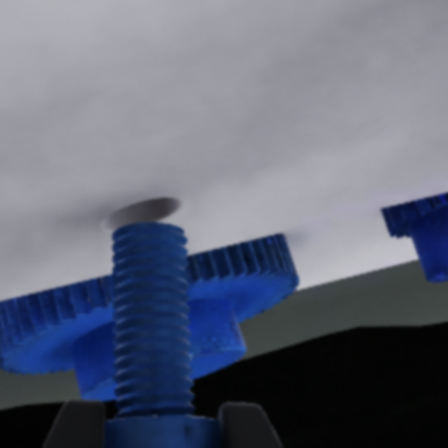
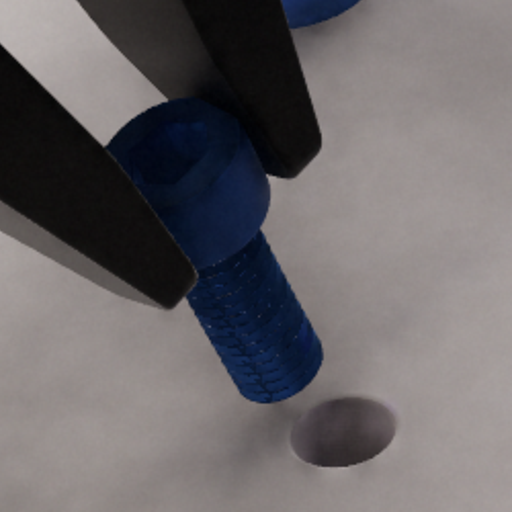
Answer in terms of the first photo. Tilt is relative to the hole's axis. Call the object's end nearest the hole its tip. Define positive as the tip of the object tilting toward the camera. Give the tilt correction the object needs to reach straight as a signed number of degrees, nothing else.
2

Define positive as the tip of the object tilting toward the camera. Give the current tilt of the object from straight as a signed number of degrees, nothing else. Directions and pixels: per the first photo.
-2

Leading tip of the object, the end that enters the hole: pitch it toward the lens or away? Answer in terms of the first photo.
Toward the lens

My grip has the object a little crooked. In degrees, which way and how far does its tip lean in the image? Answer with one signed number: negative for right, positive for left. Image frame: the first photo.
-14°

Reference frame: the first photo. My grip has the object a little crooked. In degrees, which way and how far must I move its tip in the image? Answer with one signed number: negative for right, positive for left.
14°

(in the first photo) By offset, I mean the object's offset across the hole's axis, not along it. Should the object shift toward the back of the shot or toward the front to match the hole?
Toward the back

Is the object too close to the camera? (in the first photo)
Yes.
